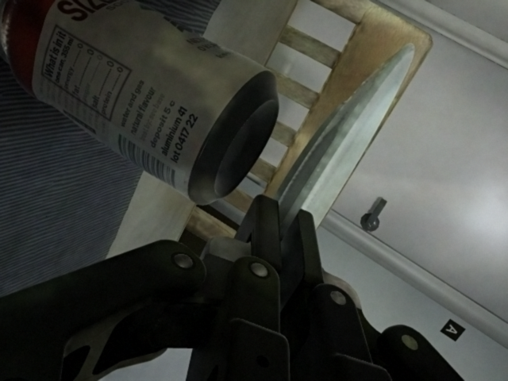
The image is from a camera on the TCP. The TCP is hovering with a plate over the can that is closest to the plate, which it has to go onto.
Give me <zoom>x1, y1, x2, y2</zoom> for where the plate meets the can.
<zoom>150, 50, 380, 280</zoom>
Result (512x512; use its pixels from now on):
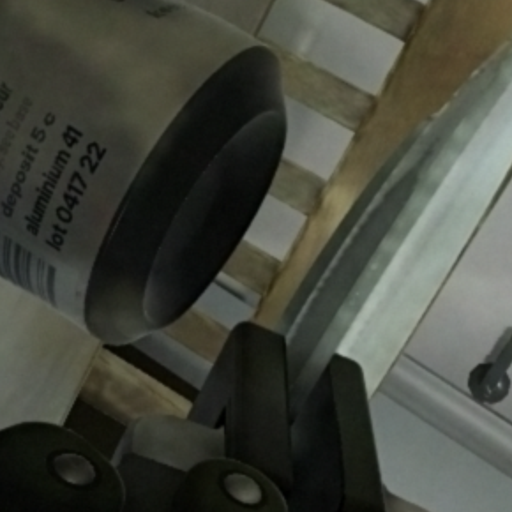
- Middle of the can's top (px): (212, 226)
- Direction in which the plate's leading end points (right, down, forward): [-0.82, -0.53, 0.20]
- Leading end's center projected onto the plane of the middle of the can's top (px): (230, 217)
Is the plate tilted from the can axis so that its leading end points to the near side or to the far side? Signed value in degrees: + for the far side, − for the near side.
0
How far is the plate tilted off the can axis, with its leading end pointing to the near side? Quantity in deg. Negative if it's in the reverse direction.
0
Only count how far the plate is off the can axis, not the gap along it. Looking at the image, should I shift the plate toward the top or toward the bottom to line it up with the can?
Shift it toward the bottom of the image.
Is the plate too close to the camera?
No.
